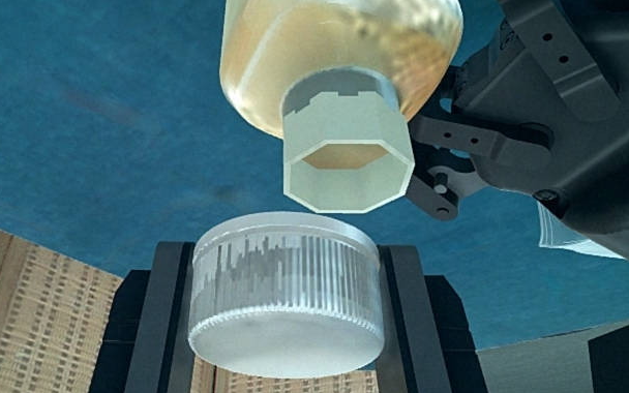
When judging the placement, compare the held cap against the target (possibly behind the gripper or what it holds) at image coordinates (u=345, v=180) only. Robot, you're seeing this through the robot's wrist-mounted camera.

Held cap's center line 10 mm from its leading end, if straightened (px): (285, 308)
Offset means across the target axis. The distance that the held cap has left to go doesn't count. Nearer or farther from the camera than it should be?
nearer
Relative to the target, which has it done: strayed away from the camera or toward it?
toward
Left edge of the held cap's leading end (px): (195, 262)
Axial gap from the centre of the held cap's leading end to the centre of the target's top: 2.3 cm
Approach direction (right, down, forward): [0.04, -0.79, 0.62]
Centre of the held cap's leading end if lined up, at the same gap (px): (354, 271)
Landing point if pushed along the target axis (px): (284, 168)
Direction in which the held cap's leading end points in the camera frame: [0.04, -0.78, 0.63]
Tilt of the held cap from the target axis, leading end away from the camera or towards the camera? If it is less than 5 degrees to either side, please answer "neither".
neither
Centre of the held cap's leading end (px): (285, 260)
